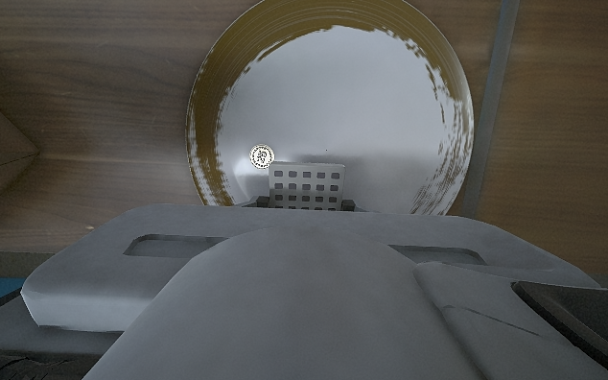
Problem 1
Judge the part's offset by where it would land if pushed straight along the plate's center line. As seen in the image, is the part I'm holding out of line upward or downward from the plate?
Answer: downward

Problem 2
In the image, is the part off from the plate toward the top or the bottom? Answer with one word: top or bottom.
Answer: bottom

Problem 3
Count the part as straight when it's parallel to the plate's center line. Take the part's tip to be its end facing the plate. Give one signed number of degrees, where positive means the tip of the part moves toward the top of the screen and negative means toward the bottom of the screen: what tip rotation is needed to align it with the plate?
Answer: -13

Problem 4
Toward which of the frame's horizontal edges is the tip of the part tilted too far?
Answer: Toward the top edge

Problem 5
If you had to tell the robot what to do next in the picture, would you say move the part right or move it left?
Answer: I'd say move it right.

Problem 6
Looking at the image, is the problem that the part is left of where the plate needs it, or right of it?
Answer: It's left of it.

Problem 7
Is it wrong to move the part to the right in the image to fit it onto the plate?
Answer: No
